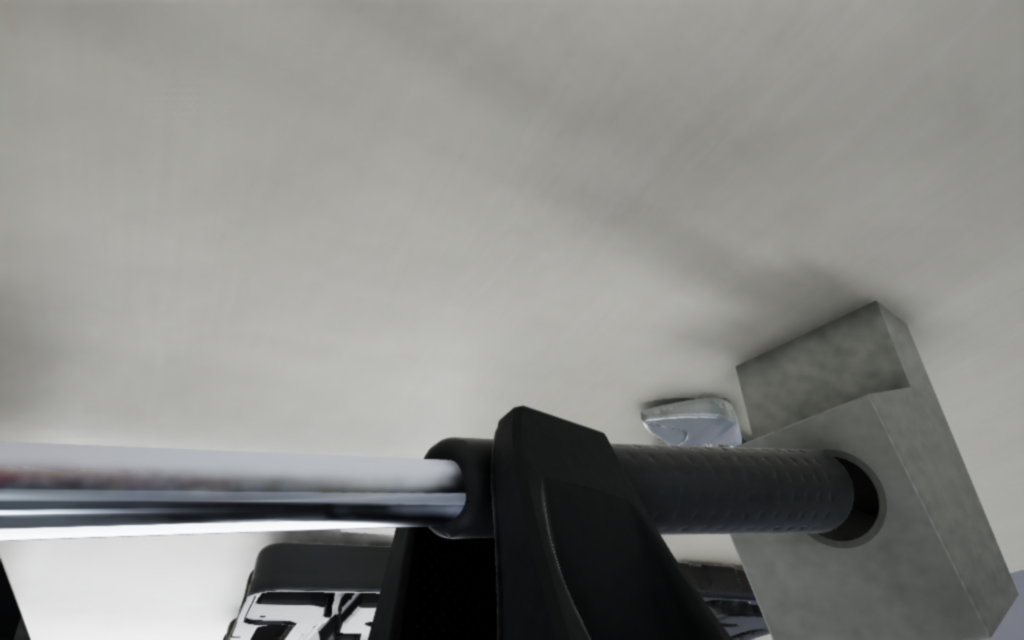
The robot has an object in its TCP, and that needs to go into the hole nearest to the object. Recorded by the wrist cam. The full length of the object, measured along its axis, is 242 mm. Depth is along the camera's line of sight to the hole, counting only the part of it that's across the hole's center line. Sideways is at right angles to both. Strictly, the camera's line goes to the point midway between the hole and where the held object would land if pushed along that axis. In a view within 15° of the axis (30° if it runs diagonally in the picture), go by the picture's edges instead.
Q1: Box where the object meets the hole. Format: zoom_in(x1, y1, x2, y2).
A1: zoom_in(660, 320, 950, 610)
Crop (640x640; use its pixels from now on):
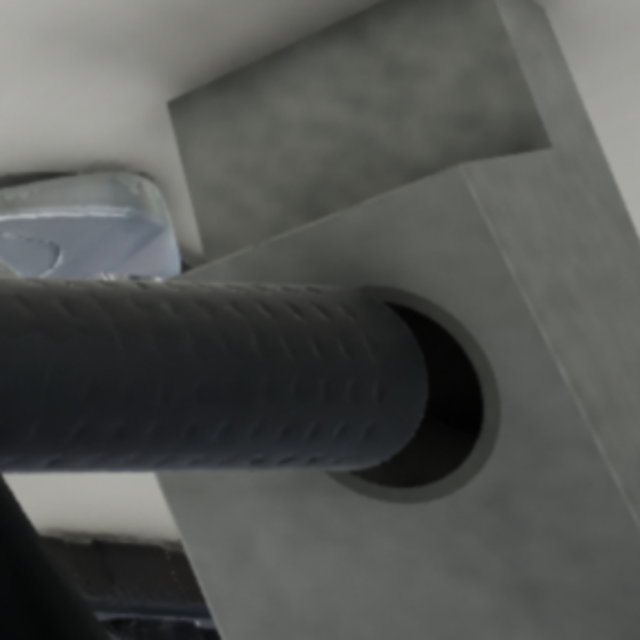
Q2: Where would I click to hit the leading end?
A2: (343, 377)
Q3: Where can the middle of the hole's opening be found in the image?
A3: (384, 393)
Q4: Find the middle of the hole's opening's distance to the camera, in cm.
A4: 22.9 cm
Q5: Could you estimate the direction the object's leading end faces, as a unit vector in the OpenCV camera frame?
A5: [0.73, 0.16, 0.66]
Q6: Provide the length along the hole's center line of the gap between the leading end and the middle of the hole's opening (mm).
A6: 5.0 mm
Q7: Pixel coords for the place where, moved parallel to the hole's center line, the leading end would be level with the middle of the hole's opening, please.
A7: (357, 371)
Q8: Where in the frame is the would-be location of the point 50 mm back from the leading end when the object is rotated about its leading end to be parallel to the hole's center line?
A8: (164, 449)
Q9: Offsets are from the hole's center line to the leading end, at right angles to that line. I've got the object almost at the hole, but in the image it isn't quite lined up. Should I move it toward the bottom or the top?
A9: bottom
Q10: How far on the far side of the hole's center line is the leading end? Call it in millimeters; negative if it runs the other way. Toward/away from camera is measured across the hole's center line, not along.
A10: 1.7
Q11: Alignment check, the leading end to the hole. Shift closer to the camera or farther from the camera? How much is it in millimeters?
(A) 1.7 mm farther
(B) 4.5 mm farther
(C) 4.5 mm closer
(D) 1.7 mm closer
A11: D
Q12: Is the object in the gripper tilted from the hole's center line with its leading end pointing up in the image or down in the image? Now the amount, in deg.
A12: Down, 10°
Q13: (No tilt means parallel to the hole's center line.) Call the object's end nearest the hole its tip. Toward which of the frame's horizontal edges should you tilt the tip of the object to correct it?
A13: Toward the top edge
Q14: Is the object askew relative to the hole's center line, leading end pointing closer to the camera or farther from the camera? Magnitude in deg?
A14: 0°
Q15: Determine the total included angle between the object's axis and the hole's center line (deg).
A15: 10°
